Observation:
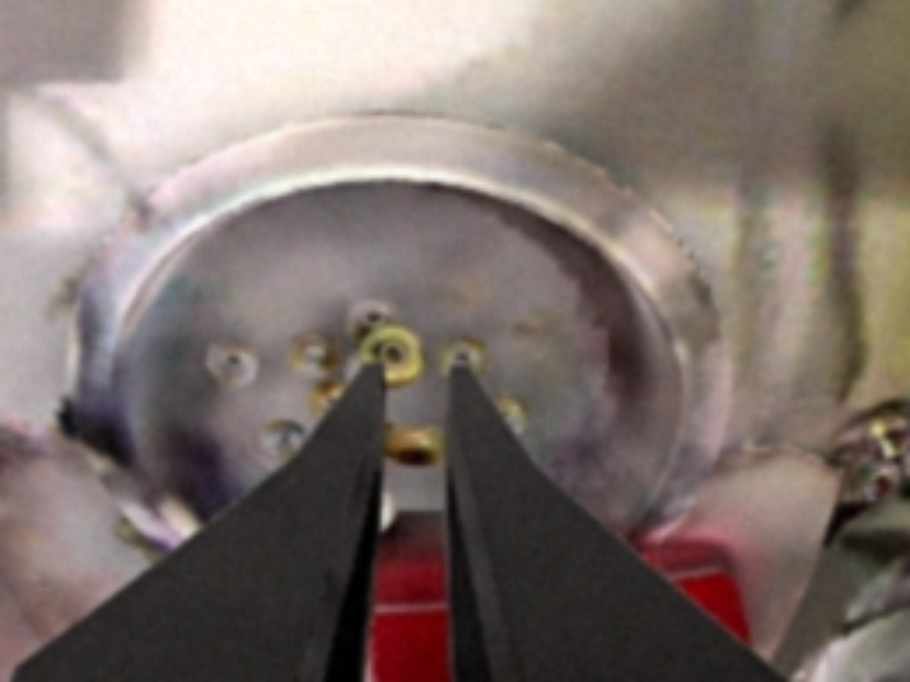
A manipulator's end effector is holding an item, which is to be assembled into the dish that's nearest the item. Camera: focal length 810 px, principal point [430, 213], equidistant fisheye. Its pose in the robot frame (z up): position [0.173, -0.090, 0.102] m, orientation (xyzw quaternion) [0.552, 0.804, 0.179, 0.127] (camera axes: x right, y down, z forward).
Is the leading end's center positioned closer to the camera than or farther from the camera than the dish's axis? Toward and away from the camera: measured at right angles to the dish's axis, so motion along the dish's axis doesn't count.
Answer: closer
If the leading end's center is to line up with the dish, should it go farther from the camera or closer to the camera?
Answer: farther
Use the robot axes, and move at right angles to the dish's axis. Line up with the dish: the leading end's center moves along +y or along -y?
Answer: -y
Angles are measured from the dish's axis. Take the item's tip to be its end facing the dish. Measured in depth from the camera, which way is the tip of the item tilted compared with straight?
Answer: Toward the camera
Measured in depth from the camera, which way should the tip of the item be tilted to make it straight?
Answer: Away from the camera
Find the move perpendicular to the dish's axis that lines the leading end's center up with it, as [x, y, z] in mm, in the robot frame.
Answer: [5.8, -1.8, 0.0]
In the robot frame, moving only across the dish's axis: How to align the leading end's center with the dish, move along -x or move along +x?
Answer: +x
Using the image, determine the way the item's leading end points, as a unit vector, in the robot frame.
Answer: [-0.45, -0.16, -0.88]
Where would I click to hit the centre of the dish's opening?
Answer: [393, 446]
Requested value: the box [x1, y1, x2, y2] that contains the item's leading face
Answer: [380, 423, 451, 448]
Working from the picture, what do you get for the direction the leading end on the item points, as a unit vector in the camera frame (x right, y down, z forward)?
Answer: [0.02, -0.81, 0.59]
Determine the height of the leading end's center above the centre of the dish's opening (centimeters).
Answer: 0.28
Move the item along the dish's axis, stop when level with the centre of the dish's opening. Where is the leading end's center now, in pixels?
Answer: [416, 424]
